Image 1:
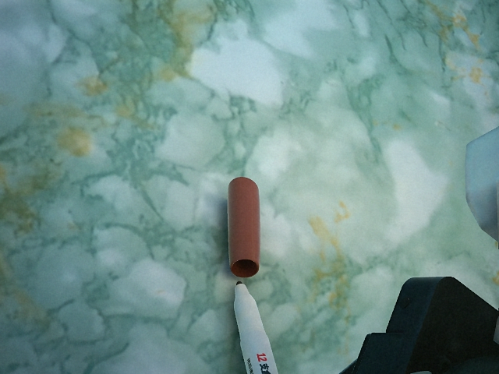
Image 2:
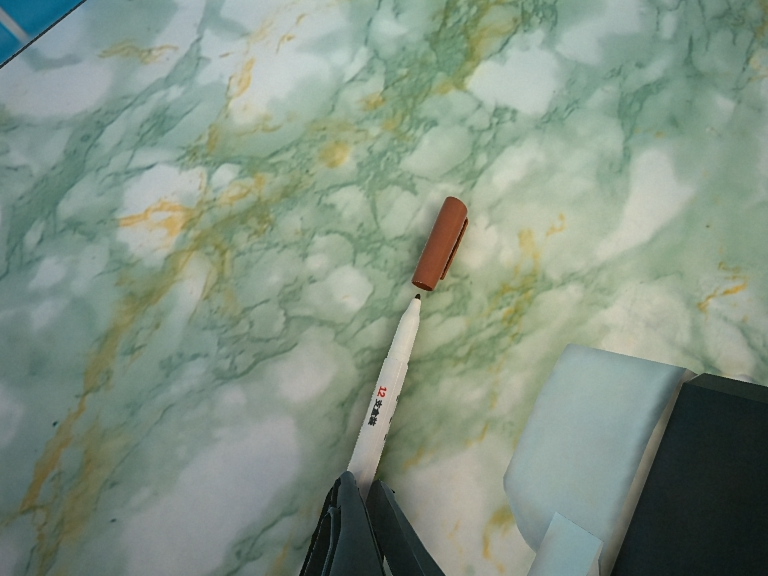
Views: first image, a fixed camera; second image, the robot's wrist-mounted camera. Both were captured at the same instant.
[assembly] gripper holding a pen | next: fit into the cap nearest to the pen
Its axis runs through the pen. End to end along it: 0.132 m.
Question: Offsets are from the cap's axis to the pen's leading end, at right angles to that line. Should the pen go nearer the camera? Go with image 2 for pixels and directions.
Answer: Yes

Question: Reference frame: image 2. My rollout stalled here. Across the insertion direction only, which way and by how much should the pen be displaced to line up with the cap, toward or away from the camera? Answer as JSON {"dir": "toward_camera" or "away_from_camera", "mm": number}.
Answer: {"dir": "toward_camera", "mm": 4.9}

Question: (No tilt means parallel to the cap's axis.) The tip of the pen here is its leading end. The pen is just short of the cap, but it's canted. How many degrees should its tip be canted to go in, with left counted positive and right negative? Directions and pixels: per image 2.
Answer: -4.7°

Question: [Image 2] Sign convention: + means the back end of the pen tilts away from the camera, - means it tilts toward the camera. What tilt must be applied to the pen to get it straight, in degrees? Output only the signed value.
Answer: +10.9
